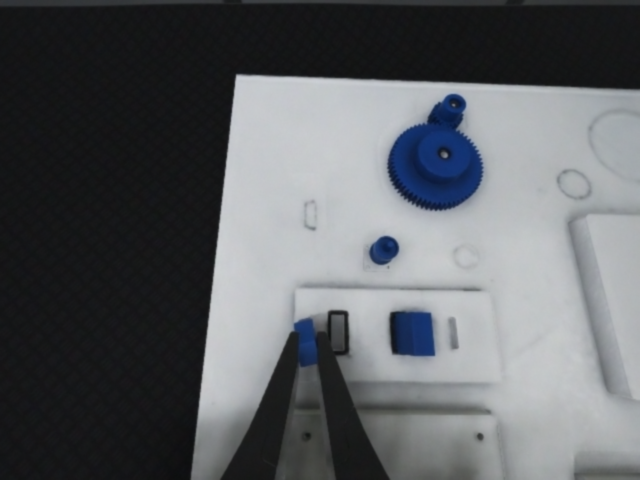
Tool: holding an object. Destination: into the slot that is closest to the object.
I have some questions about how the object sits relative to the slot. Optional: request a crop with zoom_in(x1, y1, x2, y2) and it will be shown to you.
zoom_in(240, 280, 370, 410)
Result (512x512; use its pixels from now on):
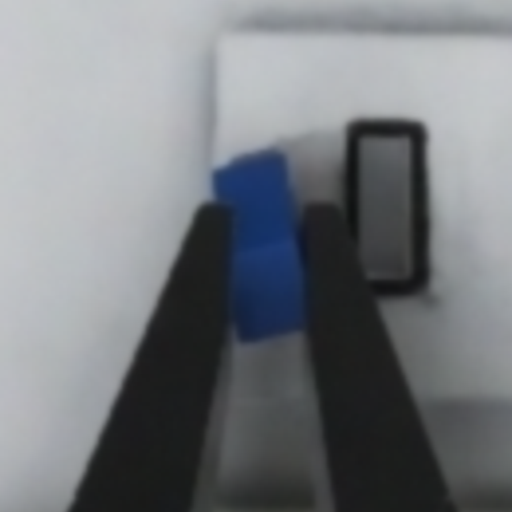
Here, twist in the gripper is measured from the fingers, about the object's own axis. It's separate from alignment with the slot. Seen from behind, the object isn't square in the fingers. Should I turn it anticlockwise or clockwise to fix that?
clockwise
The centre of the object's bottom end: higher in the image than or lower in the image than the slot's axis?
lower
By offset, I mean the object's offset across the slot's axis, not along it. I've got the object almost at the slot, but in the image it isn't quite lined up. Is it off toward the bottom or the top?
bottom
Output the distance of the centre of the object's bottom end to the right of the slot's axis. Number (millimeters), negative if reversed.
-16.4
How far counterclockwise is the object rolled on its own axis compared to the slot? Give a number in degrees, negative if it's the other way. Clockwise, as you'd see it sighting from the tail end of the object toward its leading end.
15.0
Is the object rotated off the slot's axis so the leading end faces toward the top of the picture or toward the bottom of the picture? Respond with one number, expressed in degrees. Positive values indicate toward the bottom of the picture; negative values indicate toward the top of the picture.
-13.6
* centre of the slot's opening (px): (385, 206)
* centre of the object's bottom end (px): (270, 219)
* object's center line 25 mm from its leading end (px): (267, 285)
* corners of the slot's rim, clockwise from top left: (359, 135), (411, 136), (412, 279), (358, 279)
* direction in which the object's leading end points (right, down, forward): [-0.03, 0.04, 1.00]
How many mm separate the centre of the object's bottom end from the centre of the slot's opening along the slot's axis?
Unclear from nearly end-on: probably 6 to 24 mm. A look from the side would settle it.
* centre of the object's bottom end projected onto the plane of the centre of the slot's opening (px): (270, 215)
